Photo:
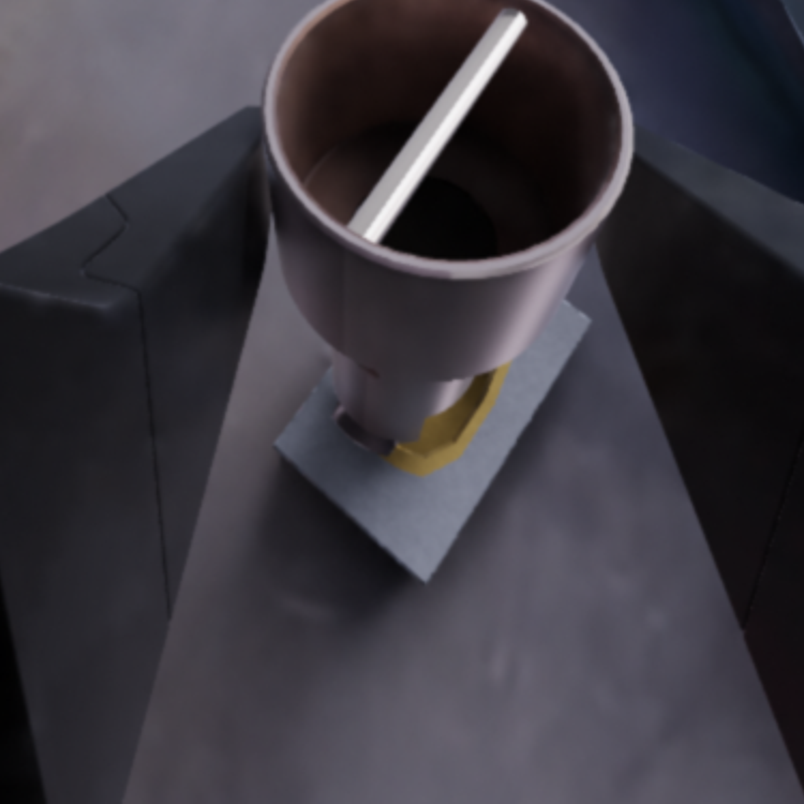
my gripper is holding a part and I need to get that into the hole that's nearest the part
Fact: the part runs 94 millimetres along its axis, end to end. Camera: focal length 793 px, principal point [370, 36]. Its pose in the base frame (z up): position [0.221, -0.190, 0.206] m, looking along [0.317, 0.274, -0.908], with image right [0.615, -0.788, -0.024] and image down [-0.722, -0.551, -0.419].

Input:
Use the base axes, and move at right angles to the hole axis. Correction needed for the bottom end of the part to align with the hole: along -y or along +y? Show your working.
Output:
Move right ≈ 7.7 mm, along [0.61, -0.79, 0.00]
Move down in the image ≈ -0.8 mm, along [-0.79, -0.61, 0.00]
y: 7.7 × -0.79 + -0.8 × -0.61 = -5.6 mm
=> -y
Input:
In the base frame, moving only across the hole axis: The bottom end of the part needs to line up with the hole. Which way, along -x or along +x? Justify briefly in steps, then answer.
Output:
Move right ≈ 7.7 mm, along [0.61, -0.79, 0.00]
Move down in the image ≈ -0.8 mm, along [-0.79, -0.61, 0.00]
x: 7.7 × 0.61 + -0.8 × -0.79 = 5.3 mm
=> +x
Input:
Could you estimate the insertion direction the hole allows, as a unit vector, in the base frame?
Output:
[0.00, 0.00, -1.00]
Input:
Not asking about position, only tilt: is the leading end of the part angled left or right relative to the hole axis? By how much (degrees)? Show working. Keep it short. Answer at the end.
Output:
Leading end at [400, 369]
50 mm back along its center line: [418, 264]
If it were straight, that would be at [403, 356]
The difference has a component of 16.6 px right
At about 6.52 px/mm, that's 16.6 / 6.52 = 2.5 mm
Its tail end leans asin(2.5 / 50) = 3° that way, so its leading end points left
=> left, 3 degrees
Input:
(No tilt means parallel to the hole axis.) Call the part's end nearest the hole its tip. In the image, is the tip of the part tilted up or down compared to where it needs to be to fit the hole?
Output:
down
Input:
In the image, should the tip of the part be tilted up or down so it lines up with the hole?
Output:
up
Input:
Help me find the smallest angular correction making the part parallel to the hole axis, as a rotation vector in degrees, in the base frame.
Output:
[7, -14, 0]
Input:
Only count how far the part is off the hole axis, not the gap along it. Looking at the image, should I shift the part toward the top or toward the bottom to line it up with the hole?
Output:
Shift it toward the top of the image.
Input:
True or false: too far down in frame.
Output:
True
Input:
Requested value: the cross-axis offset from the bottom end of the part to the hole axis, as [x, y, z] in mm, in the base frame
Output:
[5.4, -5.5, 0.0]
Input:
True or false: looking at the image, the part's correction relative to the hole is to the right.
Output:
True
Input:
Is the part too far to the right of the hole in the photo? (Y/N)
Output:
N
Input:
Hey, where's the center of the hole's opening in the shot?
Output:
[436, 365]
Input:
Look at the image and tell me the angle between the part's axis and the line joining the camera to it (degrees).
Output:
18 degrees
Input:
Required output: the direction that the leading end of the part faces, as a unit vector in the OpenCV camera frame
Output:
[-0.03, 0.65, 0.76]
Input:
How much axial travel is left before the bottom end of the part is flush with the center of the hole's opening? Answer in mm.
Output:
Can't tell exactly when looking along the axis: roughly 0 to 17 mm. A look from the side would settle it.
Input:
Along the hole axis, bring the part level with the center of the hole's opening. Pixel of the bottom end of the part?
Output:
[400, 370]
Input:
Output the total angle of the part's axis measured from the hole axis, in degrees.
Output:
16 degrees
